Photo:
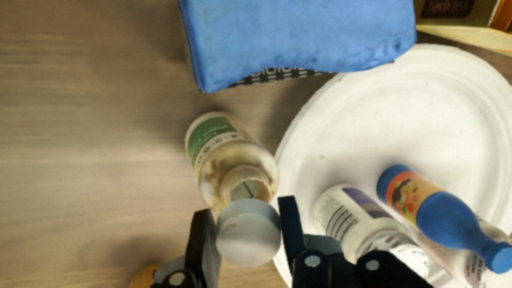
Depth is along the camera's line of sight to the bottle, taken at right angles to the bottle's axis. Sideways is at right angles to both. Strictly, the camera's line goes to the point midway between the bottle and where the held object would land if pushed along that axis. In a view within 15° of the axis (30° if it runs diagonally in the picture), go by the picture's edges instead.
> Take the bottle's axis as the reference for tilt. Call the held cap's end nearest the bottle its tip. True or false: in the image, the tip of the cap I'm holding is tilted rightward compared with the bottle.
True
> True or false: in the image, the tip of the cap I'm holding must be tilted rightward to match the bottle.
False
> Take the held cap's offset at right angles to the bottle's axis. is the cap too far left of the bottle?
yes
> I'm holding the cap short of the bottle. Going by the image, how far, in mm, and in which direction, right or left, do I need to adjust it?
7 mm, right
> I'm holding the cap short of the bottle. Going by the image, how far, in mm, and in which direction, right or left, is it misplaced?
7 mm, left
